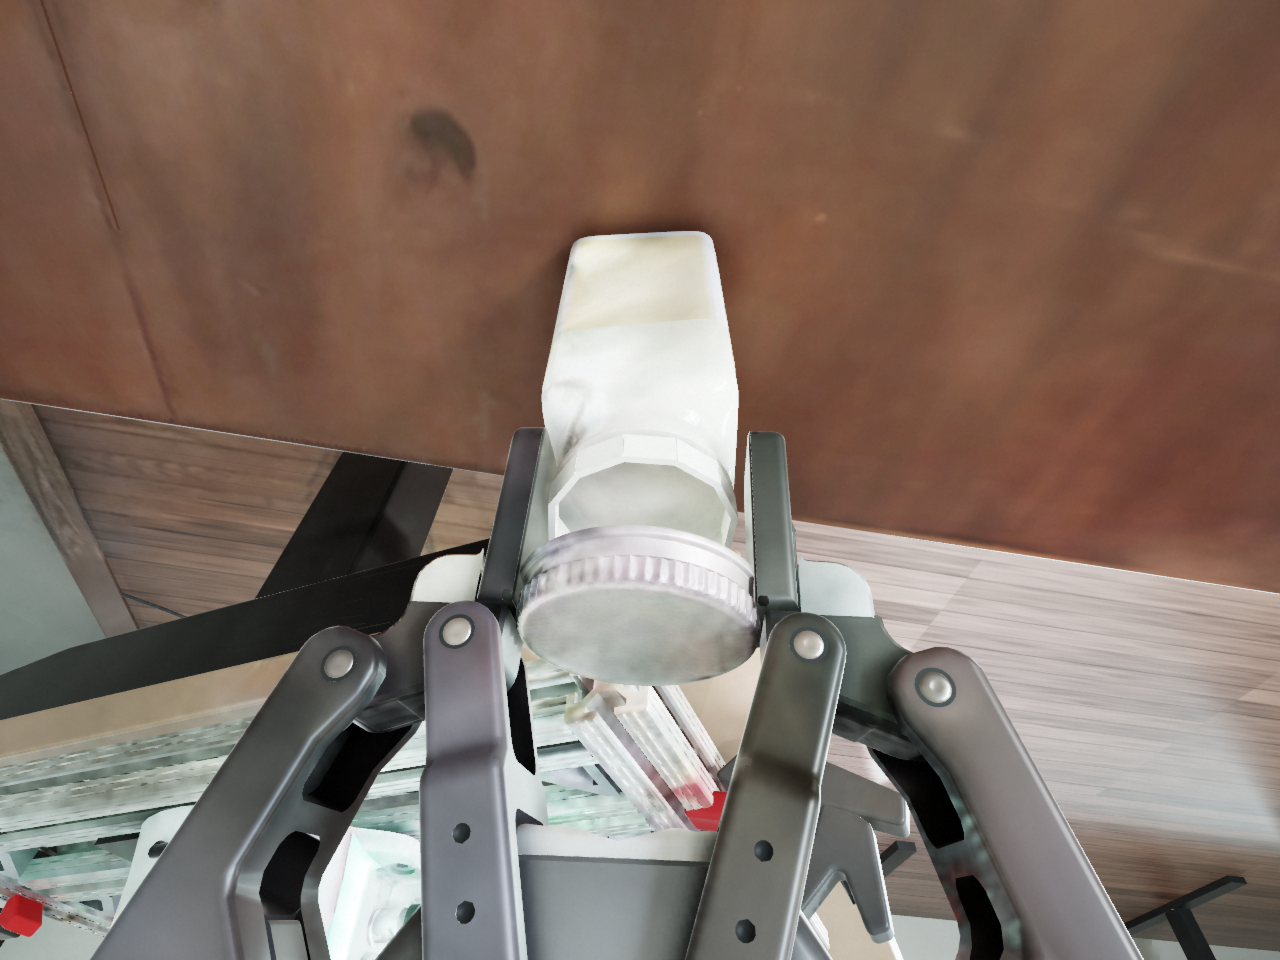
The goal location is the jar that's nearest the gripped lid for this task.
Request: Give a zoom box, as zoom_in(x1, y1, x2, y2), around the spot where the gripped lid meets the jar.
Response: zoom_in(430, 420, 800, 790)
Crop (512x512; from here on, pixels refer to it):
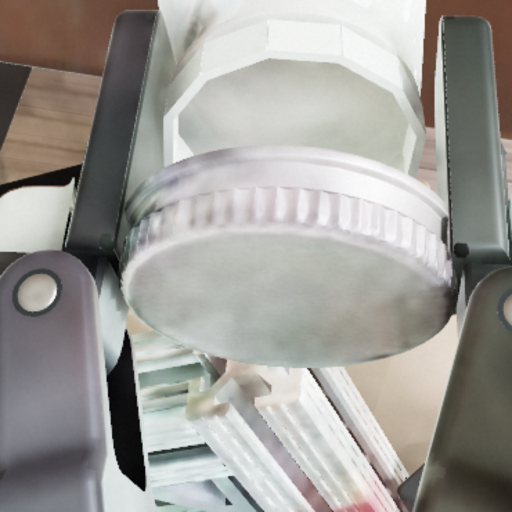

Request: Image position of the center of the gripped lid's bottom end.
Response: (290, 235)

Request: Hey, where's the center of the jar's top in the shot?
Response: (292, 151)

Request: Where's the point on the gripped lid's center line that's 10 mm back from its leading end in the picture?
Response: (286, 306)

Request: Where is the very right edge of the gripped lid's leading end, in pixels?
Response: (457, 244)

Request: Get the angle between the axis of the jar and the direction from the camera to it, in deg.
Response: 46°

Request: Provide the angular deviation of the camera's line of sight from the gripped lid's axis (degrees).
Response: 62°

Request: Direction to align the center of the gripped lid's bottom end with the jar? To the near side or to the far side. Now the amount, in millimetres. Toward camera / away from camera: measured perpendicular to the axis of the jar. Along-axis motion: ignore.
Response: Near side, 0.1 mm

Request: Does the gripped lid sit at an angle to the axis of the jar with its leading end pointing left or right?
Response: Right

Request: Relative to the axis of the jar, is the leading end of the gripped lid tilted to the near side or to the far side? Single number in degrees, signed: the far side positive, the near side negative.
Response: -11

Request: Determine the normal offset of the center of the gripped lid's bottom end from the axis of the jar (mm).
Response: 0.2 mm
